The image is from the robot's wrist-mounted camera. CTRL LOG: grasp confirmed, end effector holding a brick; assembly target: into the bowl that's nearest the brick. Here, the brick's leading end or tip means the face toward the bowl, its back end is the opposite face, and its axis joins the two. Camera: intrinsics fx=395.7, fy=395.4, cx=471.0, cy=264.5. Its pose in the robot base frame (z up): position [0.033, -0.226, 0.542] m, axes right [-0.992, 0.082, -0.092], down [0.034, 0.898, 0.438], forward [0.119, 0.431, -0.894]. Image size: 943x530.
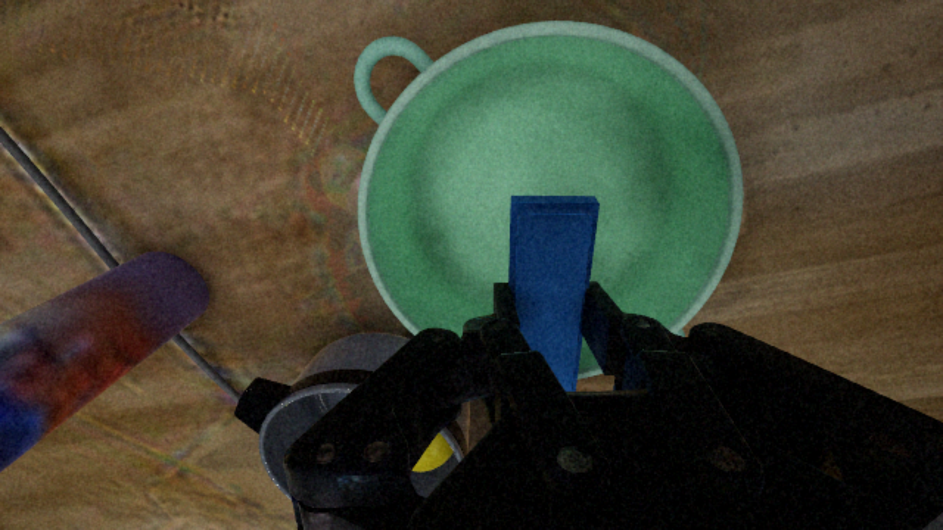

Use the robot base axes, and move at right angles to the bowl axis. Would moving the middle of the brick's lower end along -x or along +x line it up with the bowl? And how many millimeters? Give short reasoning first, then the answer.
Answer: Move right ≈ 2.2 mm, along [-0.99, -0.13, 0.00]
Move farther from the camera ≈ -28.0 mm, along [-0.13, 0.99, 0.00]
x: 2.2 × -0.99 + -28.0 × -0.13 = 1.5 mm
=> +x, 1.5 mm
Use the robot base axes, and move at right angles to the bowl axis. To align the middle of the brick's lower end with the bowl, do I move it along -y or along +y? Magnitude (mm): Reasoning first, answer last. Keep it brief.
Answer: Move right ≈ 2.2 mm, along [-0.99, -0.13, 0.00]
Move farther from the camera ≈ -28.0 mm, along [-0.13, 0.99, 0.00]
y: 2.2 × -0.13 + -28.0 × 0.99 = -28.0 mm
=> -y, 28.0 mm
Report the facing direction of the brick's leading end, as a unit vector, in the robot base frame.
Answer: [0.00, 0.00, -1.00]
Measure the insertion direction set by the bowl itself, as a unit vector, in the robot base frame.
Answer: [0.00, 0.00, -1.00]
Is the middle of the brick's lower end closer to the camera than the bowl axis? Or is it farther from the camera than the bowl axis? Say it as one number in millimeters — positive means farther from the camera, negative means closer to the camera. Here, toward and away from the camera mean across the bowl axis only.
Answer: 28.0
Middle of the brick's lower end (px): (544, 302)
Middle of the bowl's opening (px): (540, 239)
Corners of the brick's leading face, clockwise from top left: (510, 195), (595, 195), (571, 388), (505, 384)
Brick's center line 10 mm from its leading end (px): (546, 315)
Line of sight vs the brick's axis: 32°
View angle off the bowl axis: 23°
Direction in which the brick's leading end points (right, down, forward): [0.09, -0.44, 0.89]
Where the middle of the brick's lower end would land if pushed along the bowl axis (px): (544, 298)
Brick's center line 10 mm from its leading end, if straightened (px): (546, 315)
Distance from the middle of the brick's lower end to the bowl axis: 28.1 mm
